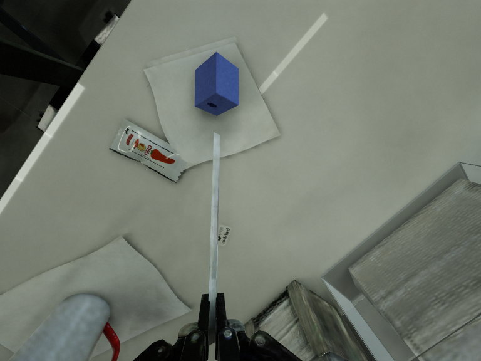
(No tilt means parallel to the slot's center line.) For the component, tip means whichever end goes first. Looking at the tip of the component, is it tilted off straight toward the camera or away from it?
Away
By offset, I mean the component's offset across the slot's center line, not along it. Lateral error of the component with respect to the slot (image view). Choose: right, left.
Right
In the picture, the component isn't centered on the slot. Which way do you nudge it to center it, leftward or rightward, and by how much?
Leftward, 5 mm
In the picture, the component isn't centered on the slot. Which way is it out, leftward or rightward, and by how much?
Rightward, 5 mm
